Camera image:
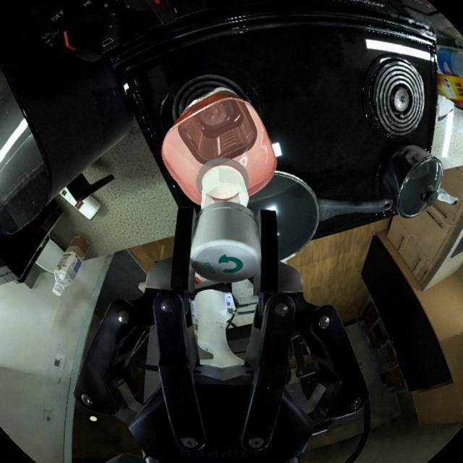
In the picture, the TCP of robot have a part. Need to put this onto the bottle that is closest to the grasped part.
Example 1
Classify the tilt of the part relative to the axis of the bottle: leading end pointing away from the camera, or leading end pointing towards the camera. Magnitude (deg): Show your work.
If it were straight, the part would be seen about 40° from end-on
It's seen about 44° from end-on
Its tail end leans 44 - 40 = 4° away from the camera, so its leading end points towards the camera
Answer: 4° towards
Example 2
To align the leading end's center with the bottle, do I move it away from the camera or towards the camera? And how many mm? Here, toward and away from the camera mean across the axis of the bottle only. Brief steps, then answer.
Leading end at (226, 227), bottle at (225, 203)
Gap along the axis ≈ 14.9 mm
Pushed straight on, it lands at (224, 209)
Its miss has a component of 6.1 px away from the camera
Scale that way ≈ 1.53 px/mm
Offset = 6.1 / 1.53 = 4.0 mm
Answer: 4.0 mm towards
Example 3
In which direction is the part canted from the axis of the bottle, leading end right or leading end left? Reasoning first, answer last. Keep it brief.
Leading end at (226, 227)
20 mm back along its center line: (225, 259)
If it were straight, that would be at (229, 257)
The difference has a component of 3.7 px left
At about 2.38 px/mm, that's 3.7 / 2.38 = 1.6 mm
Its tail end leans asin(1.6 / 20) = 5° that way, so its leading end points right
Answer: right
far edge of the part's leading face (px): (228, 248)
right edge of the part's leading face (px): (258, 225)
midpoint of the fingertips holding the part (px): (227, 215)
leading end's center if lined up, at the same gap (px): (226, 220)
